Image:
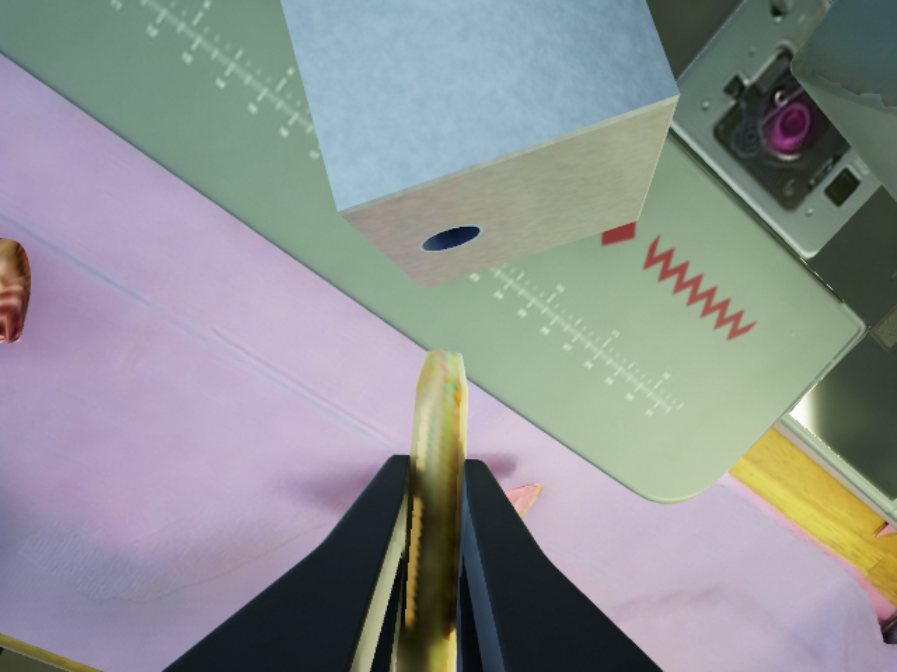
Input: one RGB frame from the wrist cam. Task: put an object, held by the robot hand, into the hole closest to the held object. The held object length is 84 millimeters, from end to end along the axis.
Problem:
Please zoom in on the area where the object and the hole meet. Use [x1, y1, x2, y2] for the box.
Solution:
[170, 120, 650, 600]
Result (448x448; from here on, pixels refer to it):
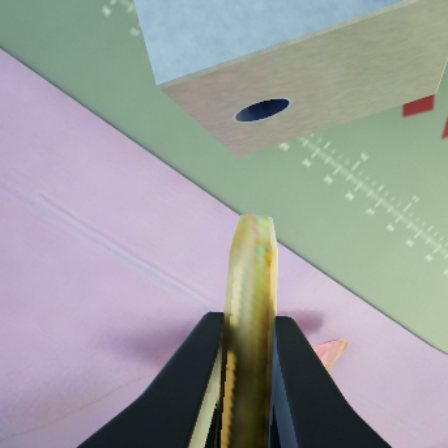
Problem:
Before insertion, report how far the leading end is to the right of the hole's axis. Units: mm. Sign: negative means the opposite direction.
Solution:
-6.2
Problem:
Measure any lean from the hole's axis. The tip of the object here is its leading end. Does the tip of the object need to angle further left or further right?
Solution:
Further left
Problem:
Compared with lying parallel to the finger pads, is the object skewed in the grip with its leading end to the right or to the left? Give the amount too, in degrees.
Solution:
0°
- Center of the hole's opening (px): x=262, y=110
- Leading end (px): x=256, y=212
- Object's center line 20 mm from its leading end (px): x=249, y=327
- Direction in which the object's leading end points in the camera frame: [0.06, -0.99, 0.16]
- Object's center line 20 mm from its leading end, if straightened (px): x=287, y=323
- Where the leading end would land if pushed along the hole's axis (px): x=229, y=118
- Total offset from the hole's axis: 6.3 mm
